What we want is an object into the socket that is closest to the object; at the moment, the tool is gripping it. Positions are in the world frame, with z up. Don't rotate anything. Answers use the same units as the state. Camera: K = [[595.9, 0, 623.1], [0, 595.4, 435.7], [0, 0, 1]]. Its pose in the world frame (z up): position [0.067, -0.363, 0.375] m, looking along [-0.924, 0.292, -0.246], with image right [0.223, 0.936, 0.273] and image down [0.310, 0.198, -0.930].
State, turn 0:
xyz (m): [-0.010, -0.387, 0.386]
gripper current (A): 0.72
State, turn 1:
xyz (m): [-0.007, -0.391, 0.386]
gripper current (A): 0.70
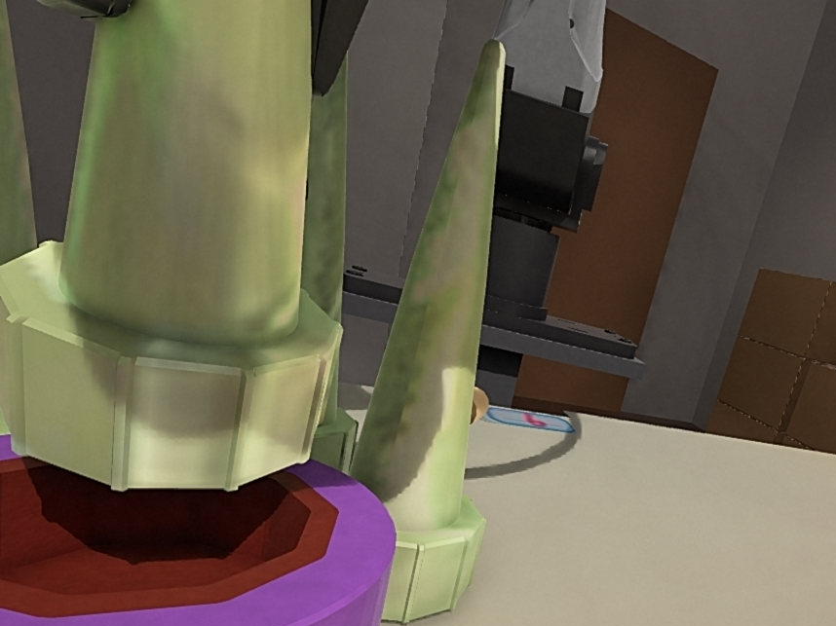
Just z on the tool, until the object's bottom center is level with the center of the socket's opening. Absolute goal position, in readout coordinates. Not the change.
[-0.007, -0.391, 0.377]

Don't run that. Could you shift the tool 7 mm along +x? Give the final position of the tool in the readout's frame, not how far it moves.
[0.000, -0.391, 0.386]

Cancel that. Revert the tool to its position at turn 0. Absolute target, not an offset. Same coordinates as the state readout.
[-0.010, -0.387, 0.386]
